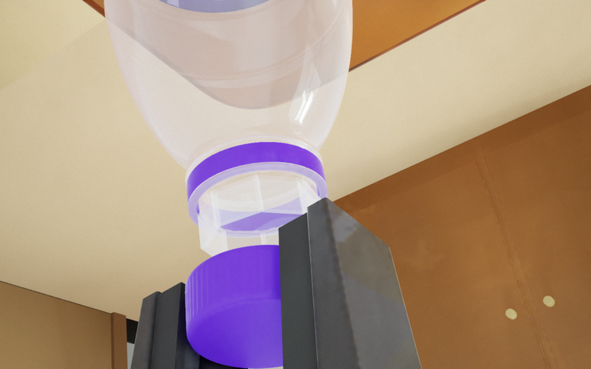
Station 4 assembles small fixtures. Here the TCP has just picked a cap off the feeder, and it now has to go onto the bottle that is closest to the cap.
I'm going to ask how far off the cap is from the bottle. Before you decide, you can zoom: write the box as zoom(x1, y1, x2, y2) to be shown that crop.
zoom(100, 109, 360, 369)
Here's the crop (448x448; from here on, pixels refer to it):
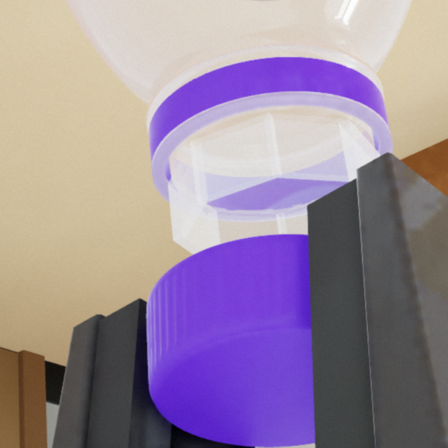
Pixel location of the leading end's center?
(278, 307)
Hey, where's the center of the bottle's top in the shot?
(282, 224)
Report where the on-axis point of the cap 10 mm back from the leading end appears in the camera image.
(282, 379)
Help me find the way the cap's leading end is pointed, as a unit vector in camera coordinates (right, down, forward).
[-0.07, -0.77, 0.63]
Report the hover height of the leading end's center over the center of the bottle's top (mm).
8.8 mm
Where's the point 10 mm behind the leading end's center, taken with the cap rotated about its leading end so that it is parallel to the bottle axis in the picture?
(289, 383)
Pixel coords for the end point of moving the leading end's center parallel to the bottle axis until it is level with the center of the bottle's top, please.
(270, 244)
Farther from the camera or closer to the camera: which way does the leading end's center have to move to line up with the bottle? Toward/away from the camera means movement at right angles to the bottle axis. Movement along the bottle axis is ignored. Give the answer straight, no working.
closer
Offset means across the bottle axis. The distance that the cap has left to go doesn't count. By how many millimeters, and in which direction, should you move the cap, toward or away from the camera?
4.9 mm toward the camera
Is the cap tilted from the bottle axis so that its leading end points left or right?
right
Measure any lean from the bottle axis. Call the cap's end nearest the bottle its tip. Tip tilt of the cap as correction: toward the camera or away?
As correction, the tip should be tilted 8° toward the camera.
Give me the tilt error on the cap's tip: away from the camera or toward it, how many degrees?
Away from the camera, 8°
